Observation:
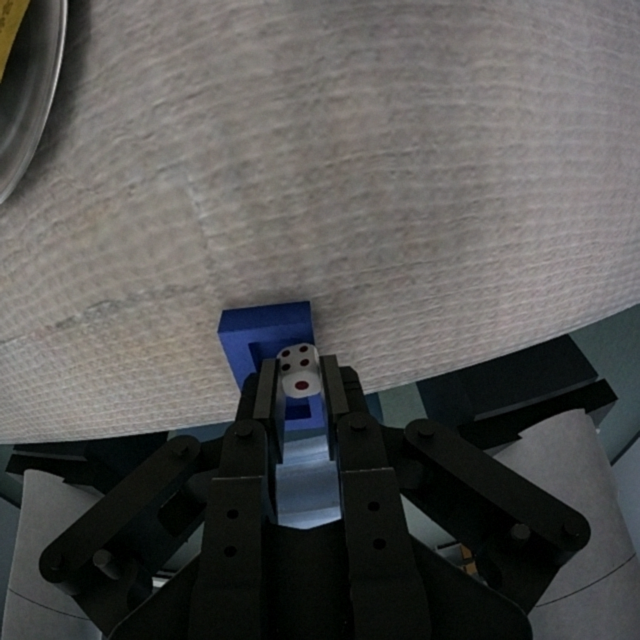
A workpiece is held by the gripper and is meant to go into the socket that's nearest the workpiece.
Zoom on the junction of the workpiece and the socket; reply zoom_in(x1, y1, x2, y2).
zoom_in(190, 290, 350, 450)
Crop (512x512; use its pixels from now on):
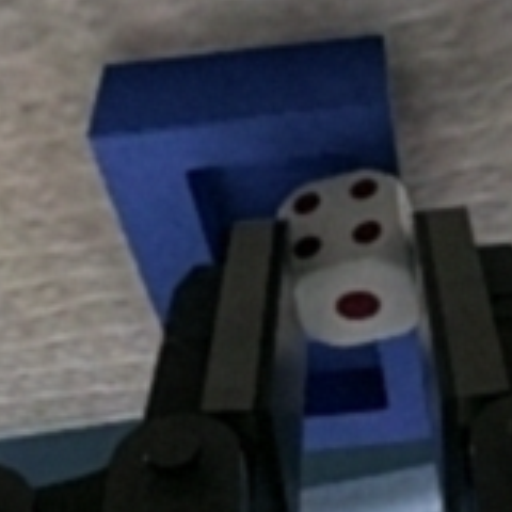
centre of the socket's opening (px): (277, 218)
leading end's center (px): (352, 215)
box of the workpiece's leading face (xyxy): [276, 159, 423, 265]
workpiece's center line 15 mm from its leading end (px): (357, 299)
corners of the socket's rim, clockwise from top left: (183, 169), (344, 152), (363, 261), (217, 276)
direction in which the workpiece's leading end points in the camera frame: [-0.09, -0.62, 0.78]
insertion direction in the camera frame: [-0.08, -0.63, 0.77]
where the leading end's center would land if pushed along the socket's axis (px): (351, 200)
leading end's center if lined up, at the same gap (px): (276, 232)
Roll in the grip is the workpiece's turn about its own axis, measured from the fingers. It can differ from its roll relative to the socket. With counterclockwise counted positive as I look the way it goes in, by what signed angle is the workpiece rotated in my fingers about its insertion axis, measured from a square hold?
13°
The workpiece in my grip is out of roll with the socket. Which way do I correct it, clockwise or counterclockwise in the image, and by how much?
Clockwise, by 10°.
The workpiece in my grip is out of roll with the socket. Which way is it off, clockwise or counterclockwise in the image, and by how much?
Counterclockwise, by 10°.
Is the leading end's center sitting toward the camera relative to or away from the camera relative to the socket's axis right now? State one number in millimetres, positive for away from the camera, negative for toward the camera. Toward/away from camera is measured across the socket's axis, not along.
-3
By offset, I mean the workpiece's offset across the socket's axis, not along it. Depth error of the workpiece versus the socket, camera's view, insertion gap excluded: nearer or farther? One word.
nearer
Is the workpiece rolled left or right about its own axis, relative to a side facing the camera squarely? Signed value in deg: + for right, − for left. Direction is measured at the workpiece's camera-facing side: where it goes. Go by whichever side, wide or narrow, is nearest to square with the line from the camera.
-15
